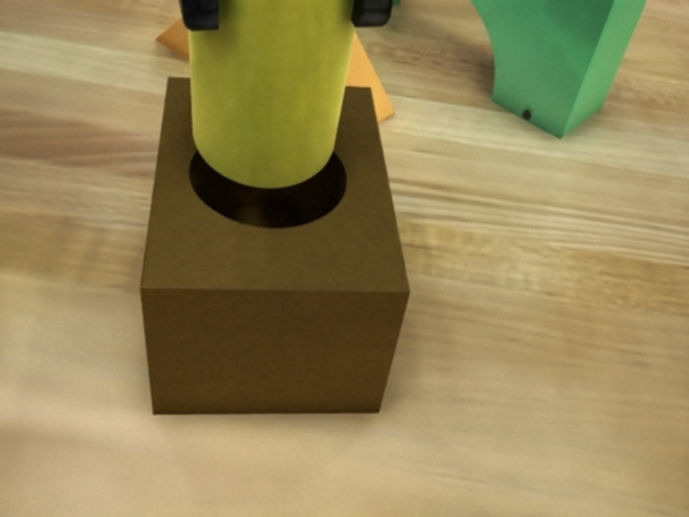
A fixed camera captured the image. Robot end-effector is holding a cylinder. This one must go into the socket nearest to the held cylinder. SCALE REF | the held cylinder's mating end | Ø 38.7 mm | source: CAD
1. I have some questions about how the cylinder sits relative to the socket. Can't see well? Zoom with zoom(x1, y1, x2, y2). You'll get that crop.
zoom(80, 0, 470, 390)
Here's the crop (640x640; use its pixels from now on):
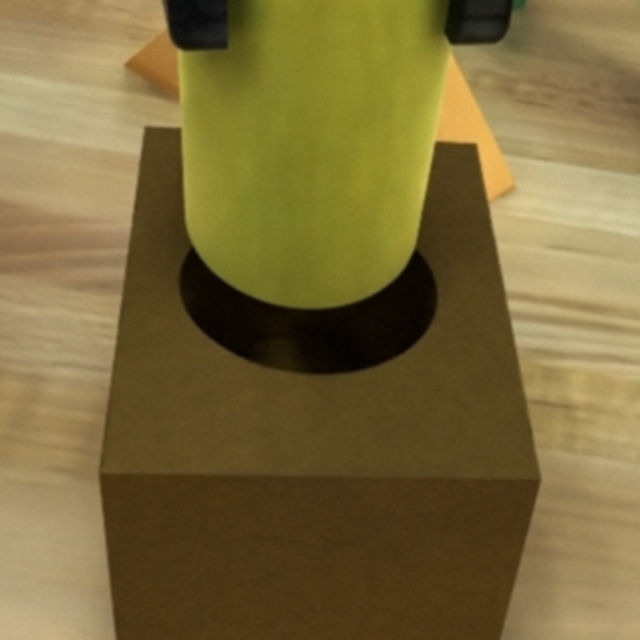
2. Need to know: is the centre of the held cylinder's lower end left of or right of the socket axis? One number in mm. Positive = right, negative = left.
-1.7
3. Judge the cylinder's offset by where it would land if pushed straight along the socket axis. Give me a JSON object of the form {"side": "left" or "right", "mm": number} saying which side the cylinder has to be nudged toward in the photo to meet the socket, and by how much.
{"side": "right", "mm": 1.7}
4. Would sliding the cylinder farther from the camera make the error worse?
Yes
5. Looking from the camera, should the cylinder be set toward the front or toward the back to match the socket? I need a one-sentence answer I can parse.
It should be set toward the front.
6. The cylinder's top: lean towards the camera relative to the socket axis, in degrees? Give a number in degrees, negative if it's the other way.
11
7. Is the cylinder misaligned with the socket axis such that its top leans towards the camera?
yes
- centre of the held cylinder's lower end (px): (303,217)
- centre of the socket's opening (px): (310,284)
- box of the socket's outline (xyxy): [179, 206, 437, 374]
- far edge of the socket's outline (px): (314,206)
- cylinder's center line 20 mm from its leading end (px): (311,125)
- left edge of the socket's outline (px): (177,275)
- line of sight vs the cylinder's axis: 43°
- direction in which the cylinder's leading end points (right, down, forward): [-0.14, 0.55, 0.82]
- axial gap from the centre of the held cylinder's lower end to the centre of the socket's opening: 5.3 mm
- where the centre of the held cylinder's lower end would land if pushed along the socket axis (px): (302,243)
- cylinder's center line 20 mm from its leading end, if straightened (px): (309,109)
